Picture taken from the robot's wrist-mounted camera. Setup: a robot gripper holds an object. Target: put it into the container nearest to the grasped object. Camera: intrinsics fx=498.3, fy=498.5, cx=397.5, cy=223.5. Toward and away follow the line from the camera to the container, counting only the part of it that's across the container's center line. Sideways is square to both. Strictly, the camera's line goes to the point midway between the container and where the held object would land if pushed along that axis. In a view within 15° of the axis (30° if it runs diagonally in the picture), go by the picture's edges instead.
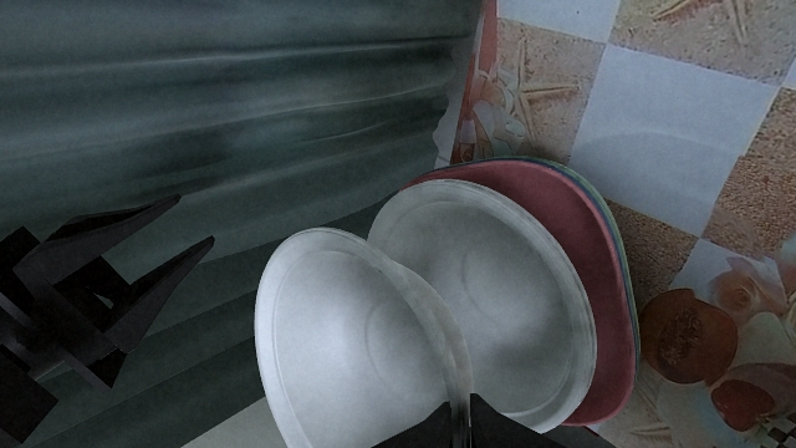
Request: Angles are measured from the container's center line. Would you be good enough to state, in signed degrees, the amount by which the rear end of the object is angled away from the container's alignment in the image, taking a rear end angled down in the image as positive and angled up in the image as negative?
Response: -6.3°
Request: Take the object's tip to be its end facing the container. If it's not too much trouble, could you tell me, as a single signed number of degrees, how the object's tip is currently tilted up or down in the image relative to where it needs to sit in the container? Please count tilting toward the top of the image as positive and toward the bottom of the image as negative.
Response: -6.3°
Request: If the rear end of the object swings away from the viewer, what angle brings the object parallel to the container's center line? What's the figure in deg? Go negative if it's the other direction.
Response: +5.5
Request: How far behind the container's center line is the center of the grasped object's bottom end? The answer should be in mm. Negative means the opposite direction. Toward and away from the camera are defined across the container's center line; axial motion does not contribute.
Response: +18.6
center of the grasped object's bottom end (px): (405, 350)
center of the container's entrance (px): (456, 314)
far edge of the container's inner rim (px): (396, 355)
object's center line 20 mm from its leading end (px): (376, 364)
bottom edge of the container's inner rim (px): (532, 427)
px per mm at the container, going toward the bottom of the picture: 2.0
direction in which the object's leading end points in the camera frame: [0.69, -0.15, 0.71]
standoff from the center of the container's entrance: 25.1 mm
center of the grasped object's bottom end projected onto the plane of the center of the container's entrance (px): (437, 329)
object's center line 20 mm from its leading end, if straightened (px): (376, 370)
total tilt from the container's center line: 8.3°
